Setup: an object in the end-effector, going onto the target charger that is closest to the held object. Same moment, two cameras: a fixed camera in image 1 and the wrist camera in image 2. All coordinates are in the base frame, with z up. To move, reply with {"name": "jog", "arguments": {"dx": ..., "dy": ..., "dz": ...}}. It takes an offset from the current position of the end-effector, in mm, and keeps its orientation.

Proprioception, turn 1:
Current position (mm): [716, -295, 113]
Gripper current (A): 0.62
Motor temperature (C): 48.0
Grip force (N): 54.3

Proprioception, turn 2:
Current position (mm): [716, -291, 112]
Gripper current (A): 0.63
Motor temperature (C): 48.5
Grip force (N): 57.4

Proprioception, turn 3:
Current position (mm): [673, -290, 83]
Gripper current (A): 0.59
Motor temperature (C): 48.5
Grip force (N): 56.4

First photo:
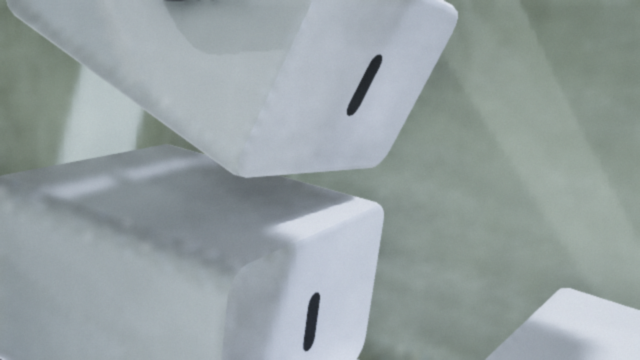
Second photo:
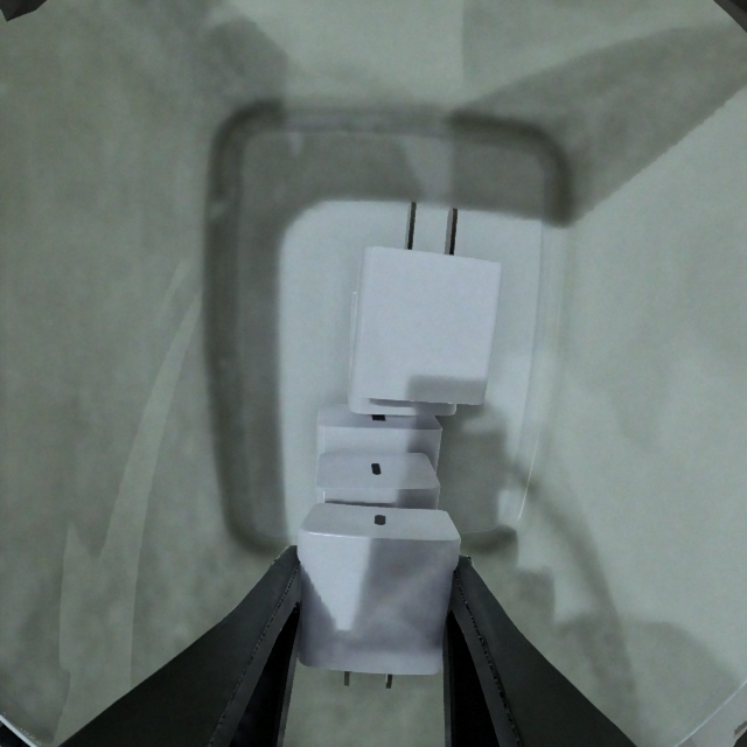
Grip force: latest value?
56.4 N
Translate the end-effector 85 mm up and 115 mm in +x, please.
{"name": "jog", "arguments": {"dx": 115, "dy": 0, "dz": 85}}
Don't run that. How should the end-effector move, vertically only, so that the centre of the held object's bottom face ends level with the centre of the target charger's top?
{"name": "jog", "arguments": {"dx": 0, "dy": 0, "dz": -13}}
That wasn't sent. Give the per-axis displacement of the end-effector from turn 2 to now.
[-43, 1, -29]
